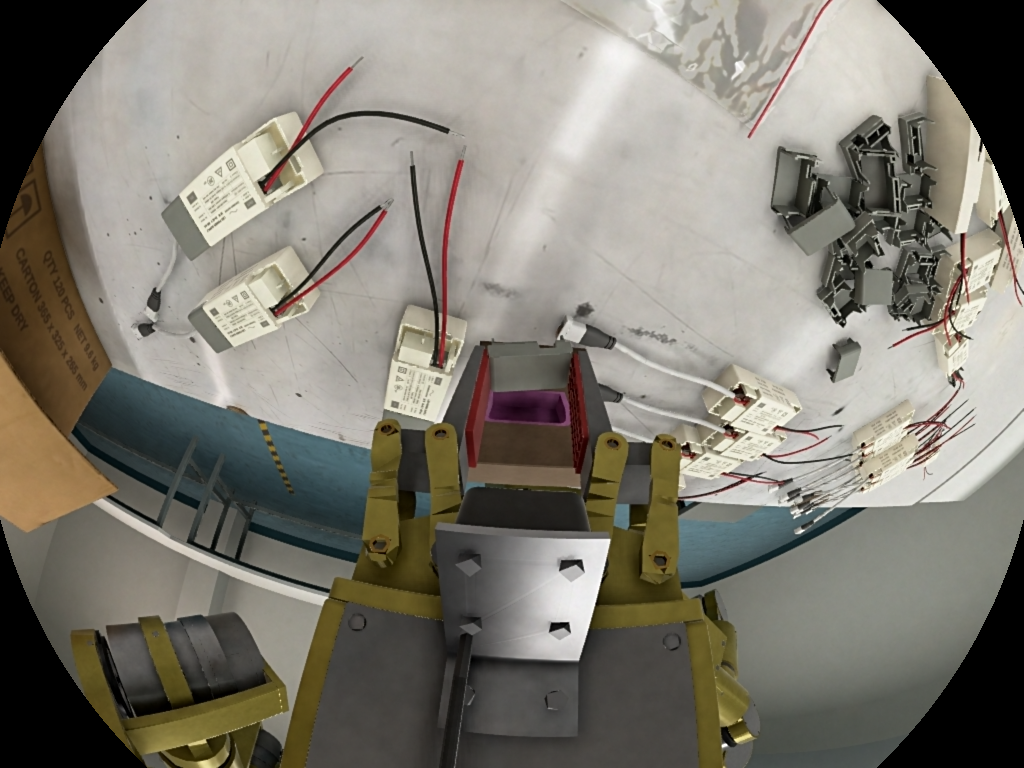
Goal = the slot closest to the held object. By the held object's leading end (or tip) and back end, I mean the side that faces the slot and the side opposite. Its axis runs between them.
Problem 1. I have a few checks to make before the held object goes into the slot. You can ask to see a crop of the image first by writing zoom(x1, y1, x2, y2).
zoom(440, 310, 620, 490)
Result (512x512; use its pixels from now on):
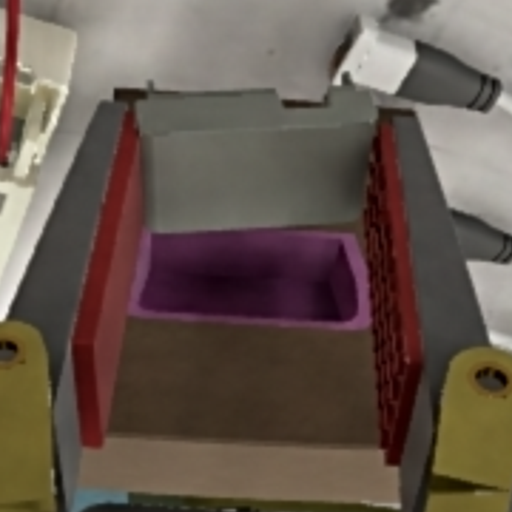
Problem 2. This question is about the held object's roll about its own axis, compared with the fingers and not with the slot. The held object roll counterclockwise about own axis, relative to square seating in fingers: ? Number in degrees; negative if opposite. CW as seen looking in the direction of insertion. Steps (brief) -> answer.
Across its leading end, its midline runs from [140, 199] to [356, 187]
Square in the fingers, that would run from [141, 188] to [357, 199]
So it's rolled about 8° counterclockwise
Answer: 8
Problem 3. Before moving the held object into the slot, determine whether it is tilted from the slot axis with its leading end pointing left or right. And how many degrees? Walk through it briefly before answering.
Leading end at [249, 193]
20 mm back along its center line: [253, 114]
If it were straight, that would be at [261, 114]
The difference has a component of 8.4 px left
At about 5.88 px/mm, that's 8.4 / 5.88 = 1.4 mm
Its back end leans asin(1.4 / 20) = 4° that way, so its leading end points right
Answer: 4° right
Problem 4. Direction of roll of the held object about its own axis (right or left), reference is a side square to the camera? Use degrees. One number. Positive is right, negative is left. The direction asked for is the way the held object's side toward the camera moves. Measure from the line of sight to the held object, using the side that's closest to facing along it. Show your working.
Across its leading end, its midline runs from [140, 199] to [356, 187]
Square to the camera, that would run from [141, 188] to [357, 199]
So it's rolled about 8° right
Answer: 8
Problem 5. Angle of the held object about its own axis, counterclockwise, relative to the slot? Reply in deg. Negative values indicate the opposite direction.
6
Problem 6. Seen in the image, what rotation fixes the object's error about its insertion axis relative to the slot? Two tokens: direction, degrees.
clockwise 6
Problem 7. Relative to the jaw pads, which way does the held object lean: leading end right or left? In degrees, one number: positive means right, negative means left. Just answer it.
0
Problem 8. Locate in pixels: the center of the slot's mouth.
[247, 273]
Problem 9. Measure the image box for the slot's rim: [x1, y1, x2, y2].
[134, 227, 358, 322]
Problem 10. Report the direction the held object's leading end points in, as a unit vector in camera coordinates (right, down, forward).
[0.00, 0.66, 0.75]
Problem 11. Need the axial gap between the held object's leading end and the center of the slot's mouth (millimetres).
23.1
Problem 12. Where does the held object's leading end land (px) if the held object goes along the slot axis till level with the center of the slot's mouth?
[237, 271]
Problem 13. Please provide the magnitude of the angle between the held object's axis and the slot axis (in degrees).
4
